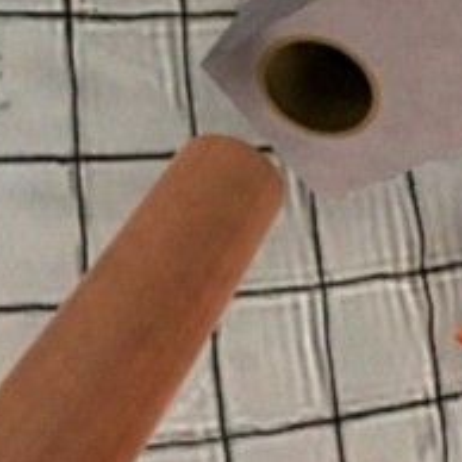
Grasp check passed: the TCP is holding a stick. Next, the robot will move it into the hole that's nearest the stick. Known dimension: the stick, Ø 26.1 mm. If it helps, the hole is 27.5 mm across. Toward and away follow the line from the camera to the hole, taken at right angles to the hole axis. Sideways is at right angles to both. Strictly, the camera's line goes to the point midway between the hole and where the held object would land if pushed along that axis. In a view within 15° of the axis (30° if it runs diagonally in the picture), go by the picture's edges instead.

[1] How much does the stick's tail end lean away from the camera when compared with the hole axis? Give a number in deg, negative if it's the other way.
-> -3

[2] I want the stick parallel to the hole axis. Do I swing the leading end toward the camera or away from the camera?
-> Toward

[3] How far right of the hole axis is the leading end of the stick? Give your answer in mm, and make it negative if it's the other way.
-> -6.6

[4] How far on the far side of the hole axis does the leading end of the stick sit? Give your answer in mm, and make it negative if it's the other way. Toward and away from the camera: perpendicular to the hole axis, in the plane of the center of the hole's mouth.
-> +8.6

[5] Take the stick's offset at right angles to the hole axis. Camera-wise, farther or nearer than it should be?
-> Farther

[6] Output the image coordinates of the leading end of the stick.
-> (231, 178)

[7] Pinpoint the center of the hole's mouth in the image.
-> (317, 88)

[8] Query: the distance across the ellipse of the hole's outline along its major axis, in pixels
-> 114 px

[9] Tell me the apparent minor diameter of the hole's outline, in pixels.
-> 85 px

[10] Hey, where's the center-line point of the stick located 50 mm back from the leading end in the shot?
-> (125, 339)

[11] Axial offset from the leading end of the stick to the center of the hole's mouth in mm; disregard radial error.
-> 30.9 mm

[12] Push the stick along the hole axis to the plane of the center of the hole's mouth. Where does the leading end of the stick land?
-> (280, 97)

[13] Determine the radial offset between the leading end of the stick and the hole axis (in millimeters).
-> 10.8 mm
